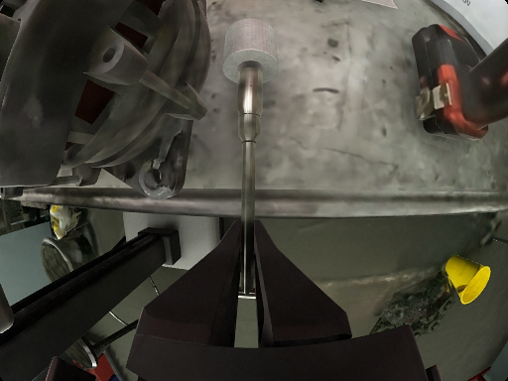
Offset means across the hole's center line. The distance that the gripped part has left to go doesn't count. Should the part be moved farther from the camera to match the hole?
No
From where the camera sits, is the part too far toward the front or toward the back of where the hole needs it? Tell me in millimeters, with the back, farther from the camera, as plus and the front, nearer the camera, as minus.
+2 mm
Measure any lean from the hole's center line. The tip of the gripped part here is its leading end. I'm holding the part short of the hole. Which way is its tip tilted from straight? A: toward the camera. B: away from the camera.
A
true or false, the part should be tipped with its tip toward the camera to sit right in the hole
false
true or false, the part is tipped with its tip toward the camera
true
